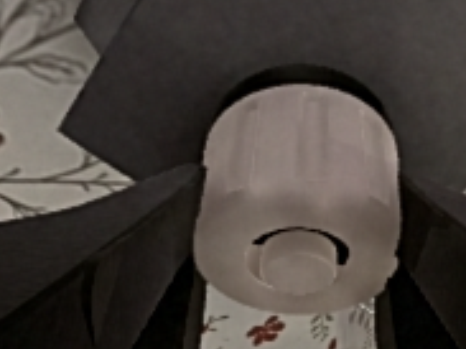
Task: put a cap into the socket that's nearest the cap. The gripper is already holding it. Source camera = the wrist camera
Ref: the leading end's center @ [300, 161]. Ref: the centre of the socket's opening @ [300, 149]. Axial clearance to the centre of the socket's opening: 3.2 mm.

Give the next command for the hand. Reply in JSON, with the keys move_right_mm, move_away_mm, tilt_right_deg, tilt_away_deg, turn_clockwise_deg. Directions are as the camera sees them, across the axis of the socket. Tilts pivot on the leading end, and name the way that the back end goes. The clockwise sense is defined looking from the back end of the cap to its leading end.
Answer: {"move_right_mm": -0.1, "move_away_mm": -0.1, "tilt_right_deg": 2, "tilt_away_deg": -9, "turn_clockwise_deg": 0}
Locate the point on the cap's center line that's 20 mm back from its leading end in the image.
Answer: [298, 269]
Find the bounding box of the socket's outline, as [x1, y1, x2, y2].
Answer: [205, 64, 393, 222]
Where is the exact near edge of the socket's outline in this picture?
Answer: [298, 63]
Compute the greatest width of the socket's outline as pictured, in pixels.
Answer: 188 px
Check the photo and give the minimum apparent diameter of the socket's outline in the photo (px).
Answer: 157 px
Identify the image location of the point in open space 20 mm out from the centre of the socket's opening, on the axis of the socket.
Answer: [301, 233]
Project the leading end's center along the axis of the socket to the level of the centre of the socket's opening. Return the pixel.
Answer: [300, 150]
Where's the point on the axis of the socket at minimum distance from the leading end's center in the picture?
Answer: [300, 161]
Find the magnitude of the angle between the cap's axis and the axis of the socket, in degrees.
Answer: 9°
